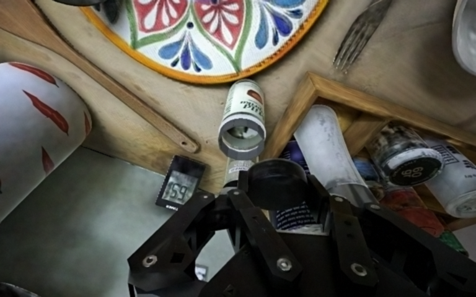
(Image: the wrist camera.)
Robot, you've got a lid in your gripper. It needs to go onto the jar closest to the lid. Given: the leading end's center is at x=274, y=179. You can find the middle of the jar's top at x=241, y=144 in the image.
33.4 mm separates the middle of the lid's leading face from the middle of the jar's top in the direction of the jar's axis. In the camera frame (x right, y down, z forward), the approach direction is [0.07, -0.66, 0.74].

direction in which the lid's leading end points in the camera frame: [0.06, -0.66, 0.75]
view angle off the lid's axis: 50.7°
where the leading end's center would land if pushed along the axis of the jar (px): x=272, y=152

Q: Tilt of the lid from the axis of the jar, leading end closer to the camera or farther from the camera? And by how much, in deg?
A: 0.0°

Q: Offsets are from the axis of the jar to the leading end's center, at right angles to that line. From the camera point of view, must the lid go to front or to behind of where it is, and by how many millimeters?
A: To front, 11.2 mm

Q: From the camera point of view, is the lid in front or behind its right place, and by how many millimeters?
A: Behind, 11.2 mm

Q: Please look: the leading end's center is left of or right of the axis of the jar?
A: right

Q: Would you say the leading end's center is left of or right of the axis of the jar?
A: right
